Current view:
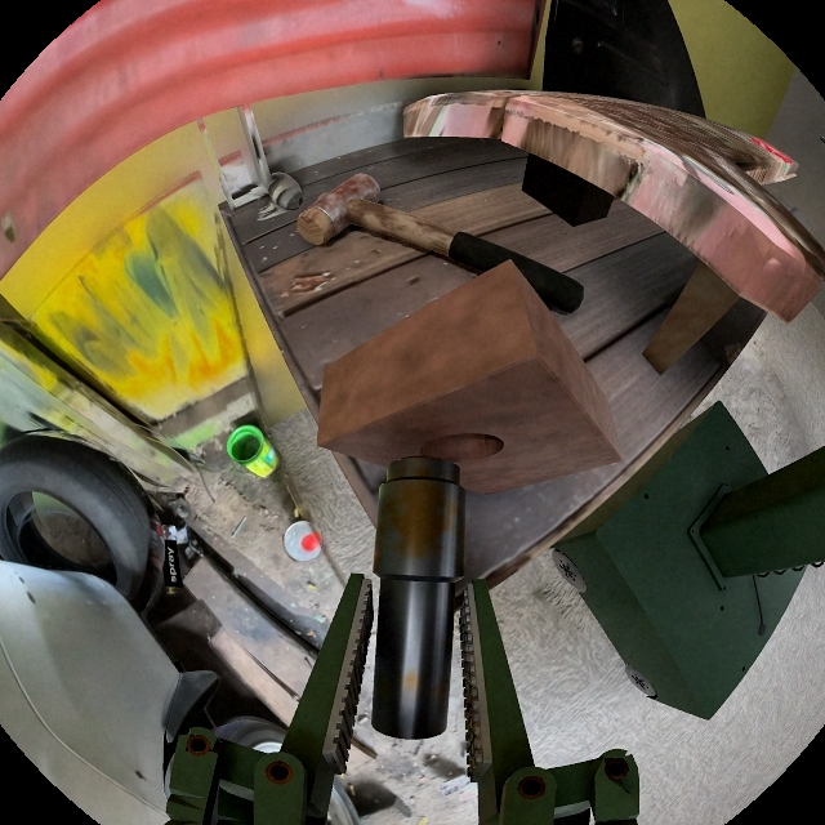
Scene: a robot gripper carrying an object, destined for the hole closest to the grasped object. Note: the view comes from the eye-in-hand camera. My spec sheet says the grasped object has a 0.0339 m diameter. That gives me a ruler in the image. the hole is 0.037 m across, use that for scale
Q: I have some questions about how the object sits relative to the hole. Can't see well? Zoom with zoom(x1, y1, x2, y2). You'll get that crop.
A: zoom(220, 360, 670, 810)
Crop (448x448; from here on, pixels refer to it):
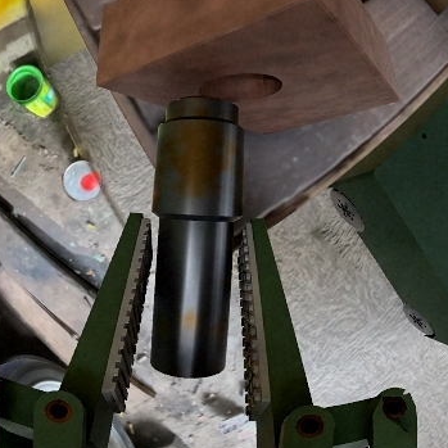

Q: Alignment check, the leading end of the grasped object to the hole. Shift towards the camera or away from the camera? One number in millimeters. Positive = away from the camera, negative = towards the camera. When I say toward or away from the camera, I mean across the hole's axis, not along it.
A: +10.8

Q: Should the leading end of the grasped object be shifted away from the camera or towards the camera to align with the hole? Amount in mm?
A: Away, 10.8 mm

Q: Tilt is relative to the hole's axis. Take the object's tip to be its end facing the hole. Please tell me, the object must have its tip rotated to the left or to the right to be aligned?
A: To the left.

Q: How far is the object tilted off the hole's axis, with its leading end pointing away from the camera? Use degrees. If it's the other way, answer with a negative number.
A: +1
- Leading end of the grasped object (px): x=202, y=104
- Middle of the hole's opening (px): x=240, y=89
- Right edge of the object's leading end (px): x=236, y=105
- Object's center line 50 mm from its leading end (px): x=196, y=230
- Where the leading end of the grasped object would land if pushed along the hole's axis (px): x=202, y=83
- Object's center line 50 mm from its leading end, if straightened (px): x=207, y=230
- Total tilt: 5°
